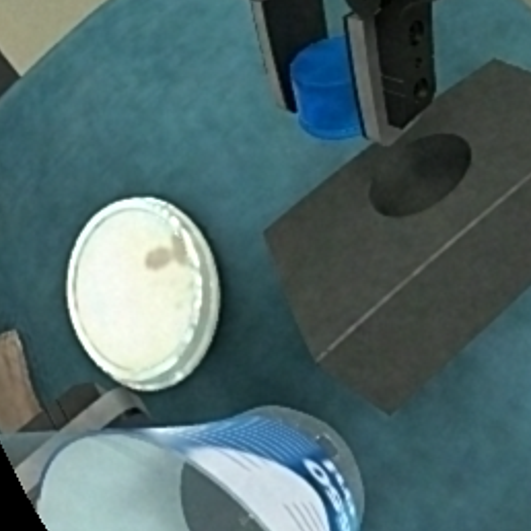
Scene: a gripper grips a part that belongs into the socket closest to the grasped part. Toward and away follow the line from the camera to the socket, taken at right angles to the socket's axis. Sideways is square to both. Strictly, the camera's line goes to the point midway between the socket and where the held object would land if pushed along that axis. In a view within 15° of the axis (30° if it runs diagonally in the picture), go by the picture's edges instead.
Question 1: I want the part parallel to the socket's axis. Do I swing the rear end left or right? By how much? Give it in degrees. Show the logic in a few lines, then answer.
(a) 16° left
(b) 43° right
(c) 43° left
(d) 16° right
Leading end at x=348, y=108
10 mm back along its center line: x=343, y=79
If it were straight, that would be at x=333, y=81
The difference has a component of 9.6 px right
At about 3.39 px/mm, that's 9.6 / 3.39 = 2.8 mm
Its rear end leans asin(2.8 / 10) = 16° that way, so its leading end points left
Answer: a
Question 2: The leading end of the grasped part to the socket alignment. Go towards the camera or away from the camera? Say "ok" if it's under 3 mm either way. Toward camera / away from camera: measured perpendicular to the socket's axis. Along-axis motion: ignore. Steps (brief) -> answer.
Leading end at x=348, y=108, socket at x=418, y=172
Gap along the axis ≈ 20.4 mm
Pushed straight in, it lands at x=379, y=159
Its miss has a component of 32.4 px away from the camera
Scale that way ≈ 1.69 px/mm
Offset = 32.4 / 1.69 = 19.2 mm
Answer: Towards
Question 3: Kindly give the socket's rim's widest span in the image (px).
115
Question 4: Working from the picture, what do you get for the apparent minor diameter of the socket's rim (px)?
65
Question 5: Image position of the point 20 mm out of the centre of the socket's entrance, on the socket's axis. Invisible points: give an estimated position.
x=387, y=117
